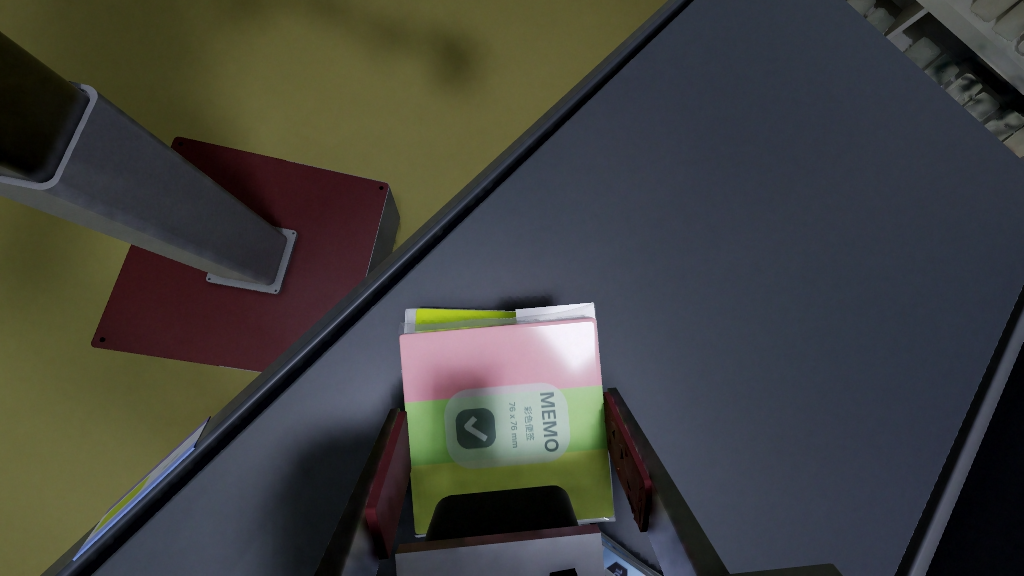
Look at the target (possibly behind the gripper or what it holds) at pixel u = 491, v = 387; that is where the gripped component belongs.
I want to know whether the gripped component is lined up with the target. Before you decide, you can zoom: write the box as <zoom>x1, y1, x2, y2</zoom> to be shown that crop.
<zoom>260, 126, 710, 576</zoom>
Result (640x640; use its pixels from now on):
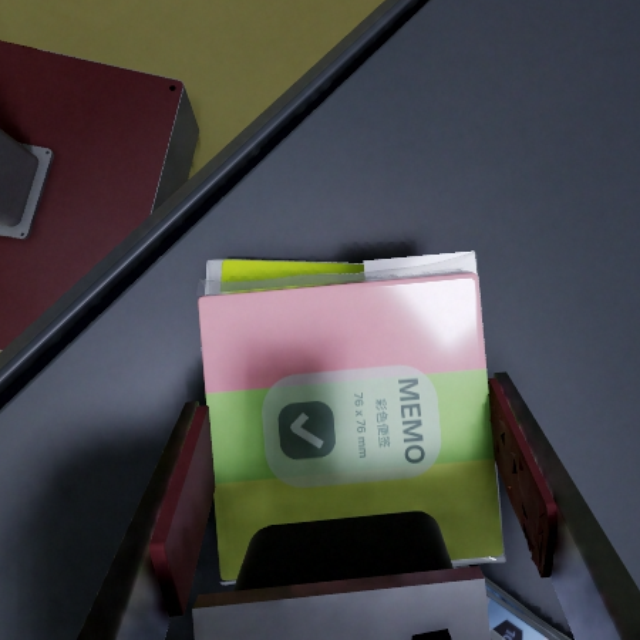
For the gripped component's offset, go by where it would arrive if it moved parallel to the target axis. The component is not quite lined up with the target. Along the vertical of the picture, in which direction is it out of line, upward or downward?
Downward
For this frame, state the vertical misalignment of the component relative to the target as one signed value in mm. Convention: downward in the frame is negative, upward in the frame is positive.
-10.5 mm
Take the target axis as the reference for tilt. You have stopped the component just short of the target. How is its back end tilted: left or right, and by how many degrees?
Left, 9°
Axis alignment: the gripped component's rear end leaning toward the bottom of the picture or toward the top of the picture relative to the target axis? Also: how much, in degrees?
10 degrees down
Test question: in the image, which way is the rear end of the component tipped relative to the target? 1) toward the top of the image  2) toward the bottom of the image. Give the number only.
2
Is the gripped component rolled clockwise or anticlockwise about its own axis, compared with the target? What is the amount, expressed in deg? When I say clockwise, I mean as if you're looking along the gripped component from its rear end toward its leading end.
6 degrees anticlockwise
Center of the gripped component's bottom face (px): [353, 416]
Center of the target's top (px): [328, 372]
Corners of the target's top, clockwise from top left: [219, 257], [436, 264], [440, 488], [204, 497]
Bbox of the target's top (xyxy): [204, 257, 440, 497]
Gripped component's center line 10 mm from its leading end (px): [352, 428]
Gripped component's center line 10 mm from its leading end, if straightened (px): [358, 421]
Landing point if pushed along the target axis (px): [339, 403]
